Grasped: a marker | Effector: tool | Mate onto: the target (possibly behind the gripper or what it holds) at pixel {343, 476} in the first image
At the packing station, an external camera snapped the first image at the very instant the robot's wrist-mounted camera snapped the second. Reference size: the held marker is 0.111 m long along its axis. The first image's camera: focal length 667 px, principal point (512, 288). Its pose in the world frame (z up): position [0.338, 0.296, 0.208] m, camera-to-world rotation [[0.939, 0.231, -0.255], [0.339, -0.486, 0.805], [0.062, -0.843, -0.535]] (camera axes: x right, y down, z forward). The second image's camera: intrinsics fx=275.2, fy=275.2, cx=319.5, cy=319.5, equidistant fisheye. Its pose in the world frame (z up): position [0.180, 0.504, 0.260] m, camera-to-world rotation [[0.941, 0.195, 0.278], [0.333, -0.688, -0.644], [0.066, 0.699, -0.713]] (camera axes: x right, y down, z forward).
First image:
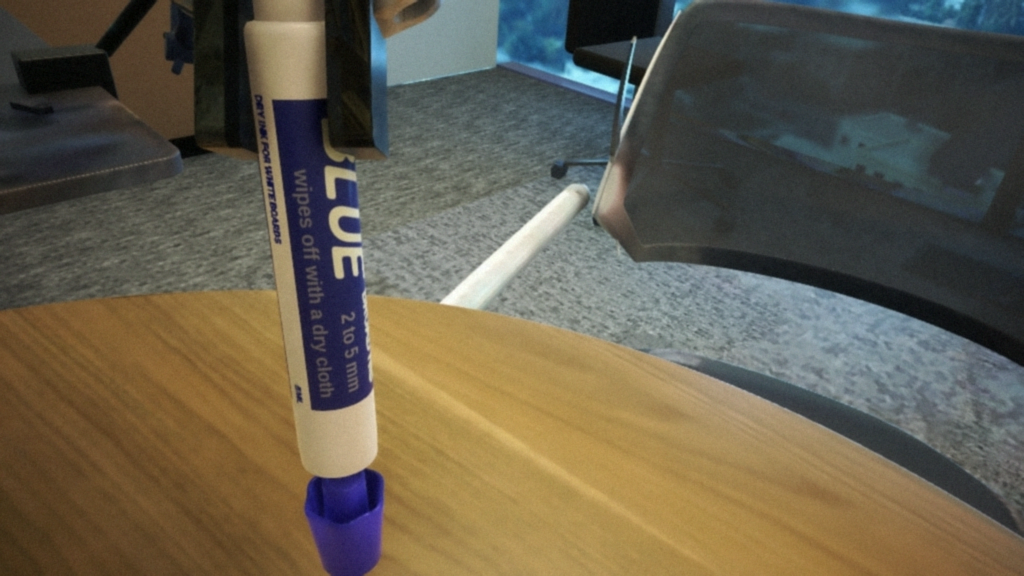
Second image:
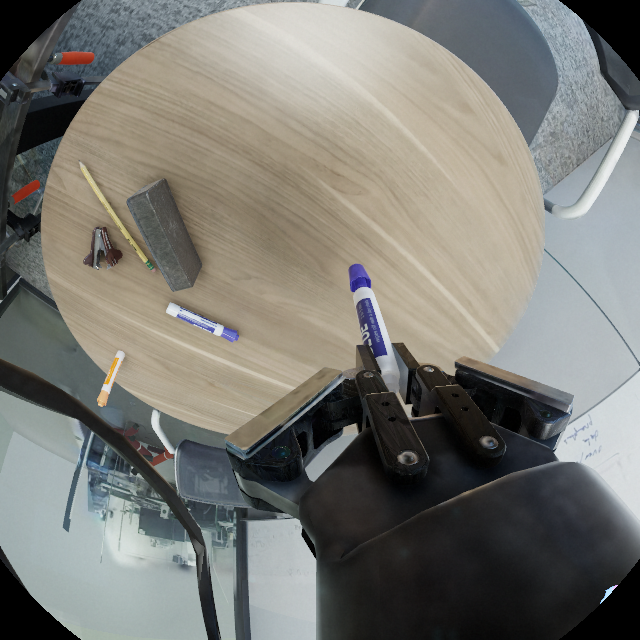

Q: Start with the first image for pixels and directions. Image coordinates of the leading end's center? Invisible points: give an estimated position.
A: (340, 454)

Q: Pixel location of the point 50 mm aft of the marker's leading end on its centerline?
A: (317, 248)

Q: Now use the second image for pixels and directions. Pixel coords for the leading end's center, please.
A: (363, 295)

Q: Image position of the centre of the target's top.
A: (362, 289)

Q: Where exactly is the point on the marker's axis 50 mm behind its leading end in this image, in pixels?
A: (374, 334)

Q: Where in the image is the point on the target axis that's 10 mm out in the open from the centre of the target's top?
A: (364, 297)

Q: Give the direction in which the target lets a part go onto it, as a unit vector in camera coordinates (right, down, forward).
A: [-0.07, -0.70, 0.71]

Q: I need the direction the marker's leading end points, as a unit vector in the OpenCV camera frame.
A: [-0.01, -0.58, 0.81]

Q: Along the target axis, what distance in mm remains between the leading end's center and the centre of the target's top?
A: 8 mm

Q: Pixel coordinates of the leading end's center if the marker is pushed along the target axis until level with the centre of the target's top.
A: (361, 290)

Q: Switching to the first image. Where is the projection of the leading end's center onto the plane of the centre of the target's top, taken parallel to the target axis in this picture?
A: (342, 477)

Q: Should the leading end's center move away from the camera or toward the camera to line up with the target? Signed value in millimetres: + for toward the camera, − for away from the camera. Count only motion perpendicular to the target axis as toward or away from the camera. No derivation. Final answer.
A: 0

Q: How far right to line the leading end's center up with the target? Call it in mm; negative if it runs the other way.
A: 0

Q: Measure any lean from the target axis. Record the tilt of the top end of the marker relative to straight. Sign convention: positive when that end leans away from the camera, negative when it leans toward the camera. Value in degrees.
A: 9°
